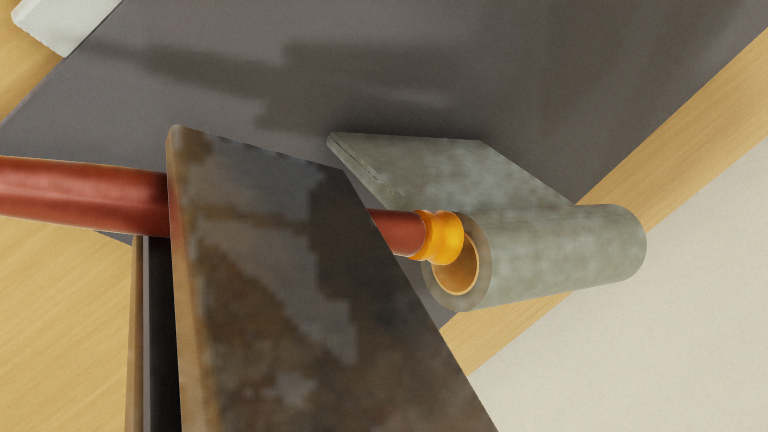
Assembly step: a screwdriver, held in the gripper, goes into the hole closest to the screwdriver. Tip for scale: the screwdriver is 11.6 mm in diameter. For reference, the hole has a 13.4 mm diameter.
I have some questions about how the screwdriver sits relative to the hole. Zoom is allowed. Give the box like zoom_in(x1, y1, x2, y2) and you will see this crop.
zoom_in(360, 130, 560, 330)
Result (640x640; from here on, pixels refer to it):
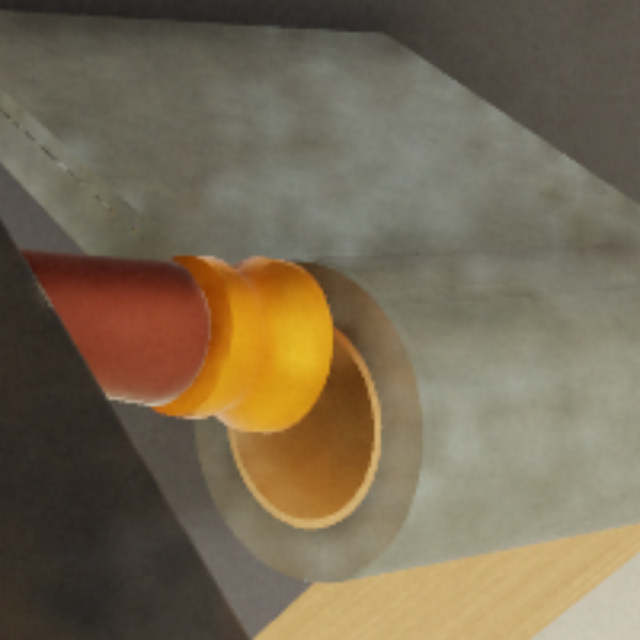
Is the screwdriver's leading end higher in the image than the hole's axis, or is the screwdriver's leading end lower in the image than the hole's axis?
higher
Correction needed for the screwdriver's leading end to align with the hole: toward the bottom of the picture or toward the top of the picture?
down
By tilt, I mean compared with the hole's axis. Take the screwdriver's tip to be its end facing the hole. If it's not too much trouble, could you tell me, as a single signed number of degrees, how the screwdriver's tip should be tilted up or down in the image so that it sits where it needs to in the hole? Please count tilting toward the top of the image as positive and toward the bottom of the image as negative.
+8°
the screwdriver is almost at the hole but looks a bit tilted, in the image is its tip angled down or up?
its tip is angled down.
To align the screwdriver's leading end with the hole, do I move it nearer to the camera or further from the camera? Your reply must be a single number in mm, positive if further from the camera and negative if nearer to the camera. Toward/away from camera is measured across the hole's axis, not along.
+0.8
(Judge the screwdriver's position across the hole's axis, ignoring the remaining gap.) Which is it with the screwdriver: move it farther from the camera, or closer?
Move it farther from the camera, 0.8 mm.
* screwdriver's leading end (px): [277, 346]
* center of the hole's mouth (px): [300, 421]
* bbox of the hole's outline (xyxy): [232, 322, 374, 519]
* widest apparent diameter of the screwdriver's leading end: 172 px
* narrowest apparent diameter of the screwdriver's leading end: 118 px
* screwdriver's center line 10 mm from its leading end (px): [163, 333]
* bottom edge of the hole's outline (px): [311, 520]
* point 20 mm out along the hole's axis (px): [71, 448]
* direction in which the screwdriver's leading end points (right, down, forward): [0.79, 0.11, 0.60]
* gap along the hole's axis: 2.3 mm
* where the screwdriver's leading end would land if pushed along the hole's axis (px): [300, 344]
